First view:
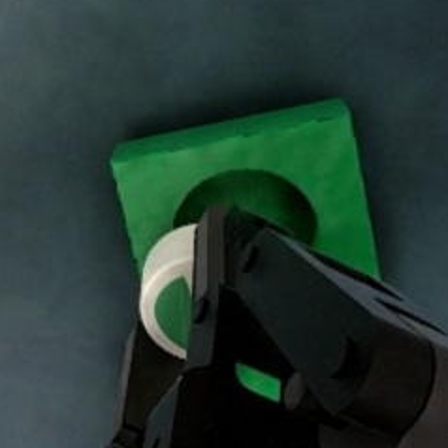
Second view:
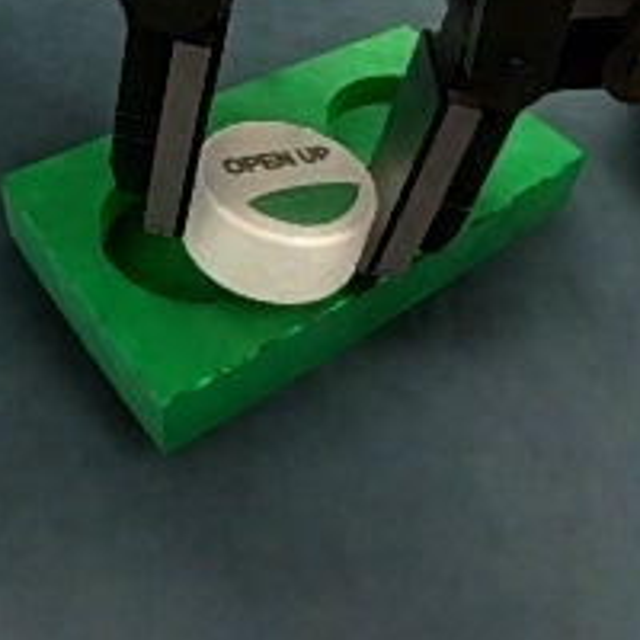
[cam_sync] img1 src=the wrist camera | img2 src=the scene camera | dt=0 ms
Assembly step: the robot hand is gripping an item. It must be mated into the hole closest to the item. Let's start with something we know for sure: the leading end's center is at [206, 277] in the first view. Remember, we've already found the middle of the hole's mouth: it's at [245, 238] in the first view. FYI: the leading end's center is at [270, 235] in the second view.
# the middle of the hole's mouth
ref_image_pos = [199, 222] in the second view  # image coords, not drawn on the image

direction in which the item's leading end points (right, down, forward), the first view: [0.06, -0.41, 0.91]
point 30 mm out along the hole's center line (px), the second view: [205, 88]
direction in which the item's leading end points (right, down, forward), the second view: [-0.26, 0.77, 0.59]
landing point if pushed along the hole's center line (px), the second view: [269, 246]
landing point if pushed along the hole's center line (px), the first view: [206, 272]
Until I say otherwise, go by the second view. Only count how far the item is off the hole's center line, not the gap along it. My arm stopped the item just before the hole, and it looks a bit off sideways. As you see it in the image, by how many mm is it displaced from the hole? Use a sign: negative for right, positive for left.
-12.6 mm
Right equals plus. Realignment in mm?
-12.6 mm
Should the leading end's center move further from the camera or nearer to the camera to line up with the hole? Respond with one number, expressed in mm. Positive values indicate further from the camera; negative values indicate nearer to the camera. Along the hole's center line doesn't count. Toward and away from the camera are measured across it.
4.5
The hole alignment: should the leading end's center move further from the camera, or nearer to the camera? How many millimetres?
4.5 mm further
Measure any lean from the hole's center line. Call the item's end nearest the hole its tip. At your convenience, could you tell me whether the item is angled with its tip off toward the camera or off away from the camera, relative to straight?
Toward
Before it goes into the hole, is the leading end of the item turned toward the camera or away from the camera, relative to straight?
toward
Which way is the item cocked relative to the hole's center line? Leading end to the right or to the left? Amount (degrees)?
7.6 degrees left
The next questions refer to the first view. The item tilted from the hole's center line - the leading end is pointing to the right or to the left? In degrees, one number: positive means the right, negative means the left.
0.3
